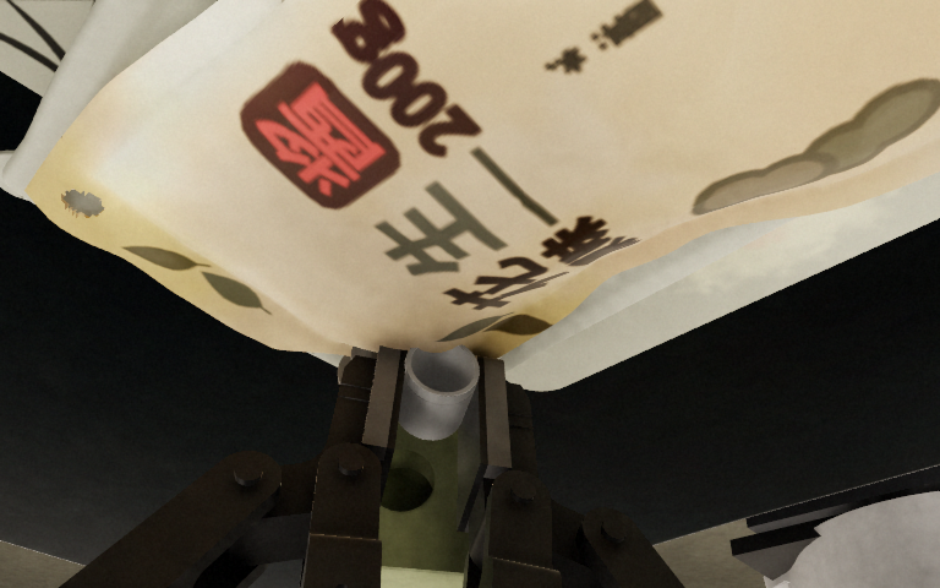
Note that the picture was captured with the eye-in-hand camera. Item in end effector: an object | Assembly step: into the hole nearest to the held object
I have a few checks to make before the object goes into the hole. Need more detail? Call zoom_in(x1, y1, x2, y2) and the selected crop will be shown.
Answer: zoom_in(310, 340, 510, 540)
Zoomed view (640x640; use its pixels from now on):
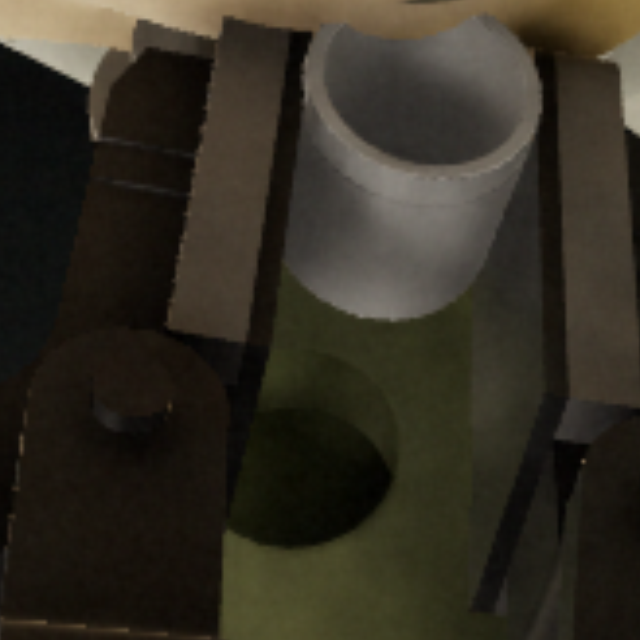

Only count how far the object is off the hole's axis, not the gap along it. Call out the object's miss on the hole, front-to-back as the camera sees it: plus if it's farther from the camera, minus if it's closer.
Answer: +3.7 mm

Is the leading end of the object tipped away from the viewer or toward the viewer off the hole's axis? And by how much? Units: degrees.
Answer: Toward, 6 deg

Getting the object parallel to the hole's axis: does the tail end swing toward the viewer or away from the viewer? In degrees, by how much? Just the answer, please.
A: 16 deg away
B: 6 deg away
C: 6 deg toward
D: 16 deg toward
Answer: C

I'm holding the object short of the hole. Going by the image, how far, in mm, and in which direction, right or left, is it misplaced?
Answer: 6.1 mm, right

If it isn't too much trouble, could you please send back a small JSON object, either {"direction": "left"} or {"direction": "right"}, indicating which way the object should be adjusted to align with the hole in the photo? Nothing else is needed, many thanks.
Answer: {"direction": "left"}

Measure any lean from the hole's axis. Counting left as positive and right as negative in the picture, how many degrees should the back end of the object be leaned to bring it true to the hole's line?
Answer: 9°

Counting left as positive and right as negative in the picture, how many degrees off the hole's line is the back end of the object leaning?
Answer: -9°

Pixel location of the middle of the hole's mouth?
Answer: (293, 446)

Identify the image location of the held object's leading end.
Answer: (377, 232)

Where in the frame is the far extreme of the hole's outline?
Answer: (298, 349)

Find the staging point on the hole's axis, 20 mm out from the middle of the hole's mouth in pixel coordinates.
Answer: (294, 335)

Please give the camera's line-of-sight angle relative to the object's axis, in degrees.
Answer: 36 deg

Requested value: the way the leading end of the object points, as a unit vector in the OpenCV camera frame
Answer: [-0.22, 0.68, 0.70]

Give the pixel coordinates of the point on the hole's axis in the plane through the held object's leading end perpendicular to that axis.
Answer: (295, 272)

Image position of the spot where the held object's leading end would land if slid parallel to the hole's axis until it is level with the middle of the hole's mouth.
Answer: (366, 408)
